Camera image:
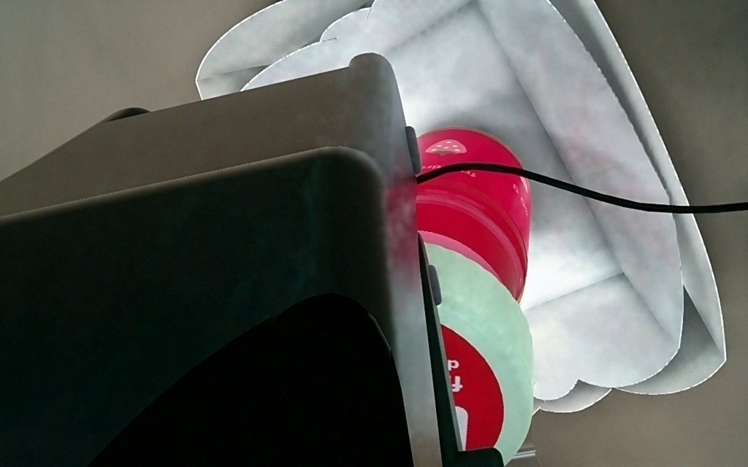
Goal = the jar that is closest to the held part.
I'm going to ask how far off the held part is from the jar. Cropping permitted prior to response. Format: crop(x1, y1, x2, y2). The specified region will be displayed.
crop(240, 107, 600, 467)
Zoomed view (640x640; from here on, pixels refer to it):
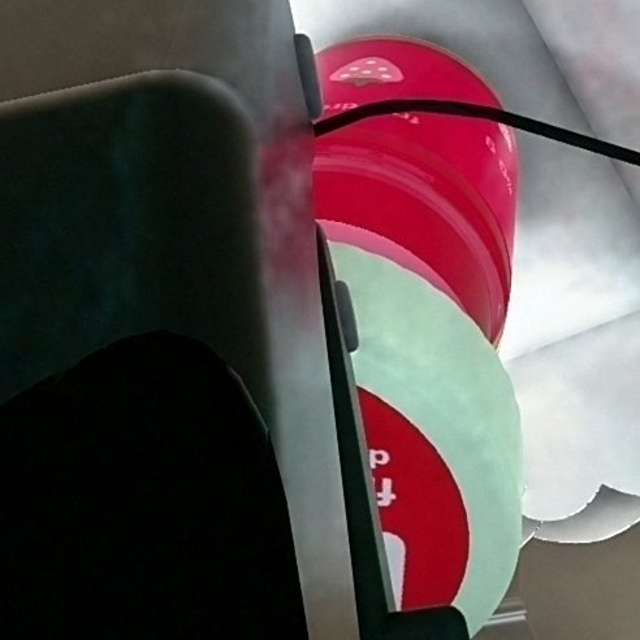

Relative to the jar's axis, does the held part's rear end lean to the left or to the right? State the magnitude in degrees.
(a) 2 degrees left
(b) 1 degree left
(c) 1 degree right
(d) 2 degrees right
d

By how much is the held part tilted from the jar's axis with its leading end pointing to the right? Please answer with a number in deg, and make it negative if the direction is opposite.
-2

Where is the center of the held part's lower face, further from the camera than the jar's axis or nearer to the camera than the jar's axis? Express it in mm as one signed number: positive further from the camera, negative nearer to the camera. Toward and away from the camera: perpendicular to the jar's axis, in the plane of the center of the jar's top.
-2.6

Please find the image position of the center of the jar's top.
[313, 370]

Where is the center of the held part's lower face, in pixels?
[296, 428]

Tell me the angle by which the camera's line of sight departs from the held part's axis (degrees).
38 degrees

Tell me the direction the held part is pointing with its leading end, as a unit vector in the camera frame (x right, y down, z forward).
[0.22, -0.43, 0.87]

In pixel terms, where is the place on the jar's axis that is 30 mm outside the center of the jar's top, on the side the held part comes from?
[266, 506]

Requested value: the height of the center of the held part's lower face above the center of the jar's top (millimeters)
17.4 mm

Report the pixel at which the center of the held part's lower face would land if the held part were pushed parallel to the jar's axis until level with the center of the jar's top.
[321, 356]

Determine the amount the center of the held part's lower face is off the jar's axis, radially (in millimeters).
2.7 mm
